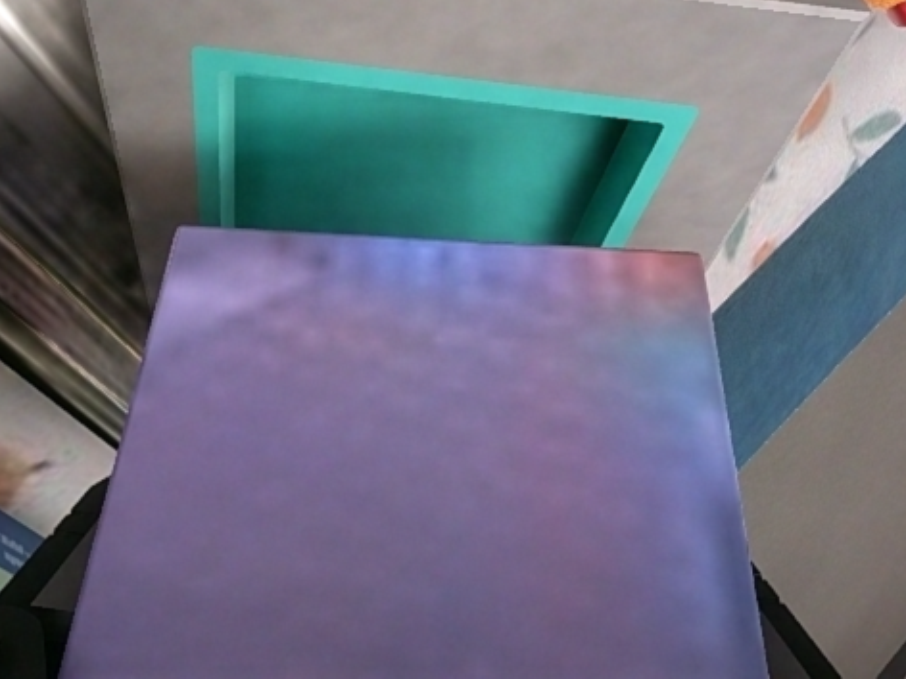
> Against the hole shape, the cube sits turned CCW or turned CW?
CCW
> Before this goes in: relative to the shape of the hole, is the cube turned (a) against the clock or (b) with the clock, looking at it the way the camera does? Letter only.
a
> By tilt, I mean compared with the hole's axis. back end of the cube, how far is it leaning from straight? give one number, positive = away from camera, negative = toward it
+11.2°
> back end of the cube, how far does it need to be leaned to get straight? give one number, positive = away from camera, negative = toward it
-11.2°
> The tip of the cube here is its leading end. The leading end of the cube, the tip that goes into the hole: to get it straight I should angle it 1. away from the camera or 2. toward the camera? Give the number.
1
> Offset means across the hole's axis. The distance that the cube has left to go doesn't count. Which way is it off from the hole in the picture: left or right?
Right
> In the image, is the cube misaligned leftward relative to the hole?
No
